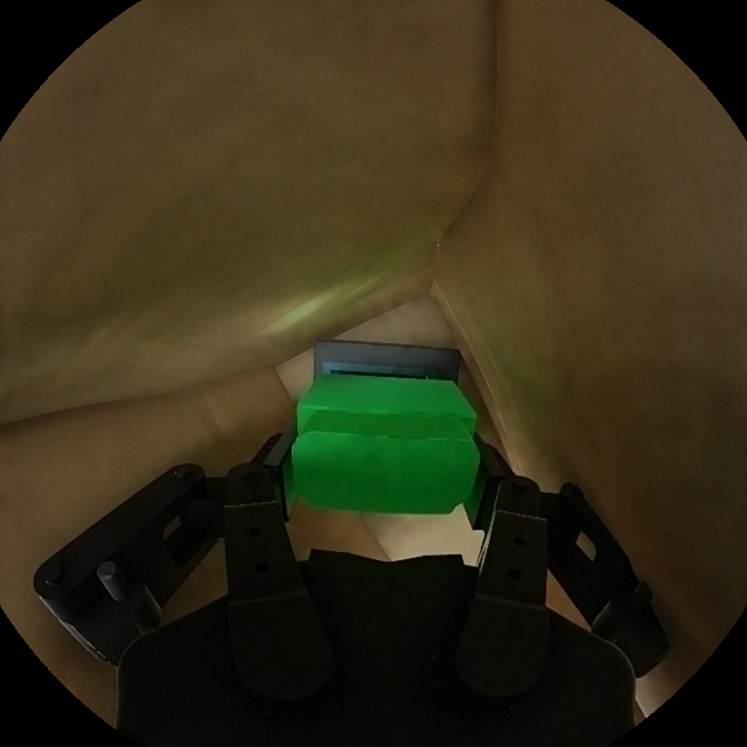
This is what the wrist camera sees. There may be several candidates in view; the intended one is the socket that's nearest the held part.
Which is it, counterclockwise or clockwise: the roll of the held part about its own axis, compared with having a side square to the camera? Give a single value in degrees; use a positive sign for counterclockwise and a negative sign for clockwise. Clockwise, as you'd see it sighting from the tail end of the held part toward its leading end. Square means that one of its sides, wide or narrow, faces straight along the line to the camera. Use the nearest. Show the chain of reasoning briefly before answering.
Across its leading end, its midline runs from x=319, y=431 to x=445, y=437
Square to the camera, that would run from x=320, y=434 to x=445, y=434
So it's rolled about 3° clockwise
Answer: -3
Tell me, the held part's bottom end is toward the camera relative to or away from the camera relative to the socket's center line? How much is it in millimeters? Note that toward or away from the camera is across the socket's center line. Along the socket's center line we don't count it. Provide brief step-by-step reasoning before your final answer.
Leading end at x=382, y=435, socket at x=375, y=419
Gap along the axis ≈ 48.2 mm
Pushed straight in, it lands at x=389, y=411
Its miss has a component of 11.7 px toward the camera
Scale that way ≈ 1.52 px/mm
Offset = 11.7 / 1.52 = 7.7 mm
Answer: toward, 7.7 mm
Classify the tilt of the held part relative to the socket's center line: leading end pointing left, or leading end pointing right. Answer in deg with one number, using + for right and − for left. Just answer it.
-7
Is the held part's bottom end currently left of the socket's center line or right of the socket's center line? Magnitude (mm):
right, 6.4 mm
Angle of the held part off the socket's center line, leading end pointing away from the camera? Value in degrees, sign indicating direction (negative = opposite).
-7
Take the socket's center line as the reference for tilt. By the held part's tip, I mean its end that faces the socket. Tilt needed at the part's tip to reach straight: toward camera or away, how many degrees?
Away, 7°
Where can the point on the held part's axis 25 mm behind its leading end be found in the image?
x=382, y=463
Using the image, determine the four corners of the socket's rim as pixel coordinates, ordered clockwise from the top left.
x=330, y=369, x=428, y=376, x=419, y=465, x=327, y=456
